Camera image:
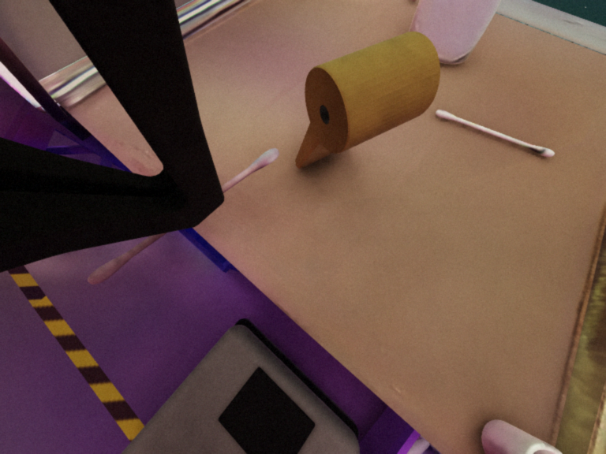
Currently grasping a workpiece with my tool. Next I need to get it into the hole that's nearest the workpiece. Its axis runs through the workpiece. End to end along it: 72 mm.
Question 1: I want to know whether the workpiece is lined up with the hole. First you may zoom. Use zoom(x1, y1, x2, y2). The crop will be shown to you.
zoom(150, 60, 340, 250)
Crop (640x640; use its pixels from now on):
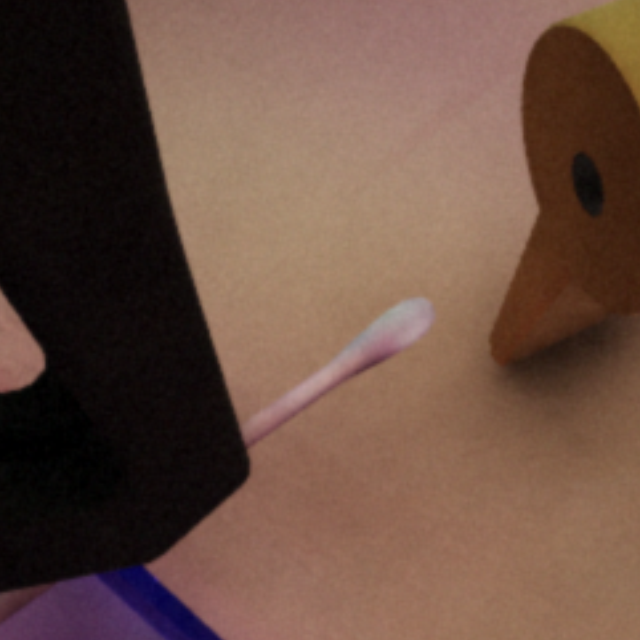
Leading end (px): [432, 304]
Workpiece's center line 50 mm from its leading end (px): [20, 596]
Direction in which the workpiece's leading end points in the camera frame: [0.77, -0.61, 0.16]
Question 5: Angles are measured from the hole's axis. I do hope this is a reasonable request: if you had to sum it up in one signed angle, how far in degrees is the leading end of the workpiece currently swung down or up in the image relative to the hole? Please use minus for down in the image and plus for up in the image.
+10°
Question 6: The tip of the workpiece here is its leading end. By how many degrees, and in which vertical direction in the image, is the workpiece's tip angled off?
10° up
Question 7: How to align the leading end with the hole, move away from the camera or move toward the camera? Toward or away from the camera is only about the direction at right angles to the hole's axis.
Toward
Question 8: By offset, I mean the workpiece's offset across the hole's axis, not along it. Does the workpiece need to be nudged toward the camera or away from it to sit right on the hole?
Toward it
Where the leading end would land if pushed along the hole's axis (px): [573, 242]
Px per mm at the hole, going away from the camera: 4.7
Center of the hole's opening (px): [587, 185]
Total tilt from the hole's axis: 11°
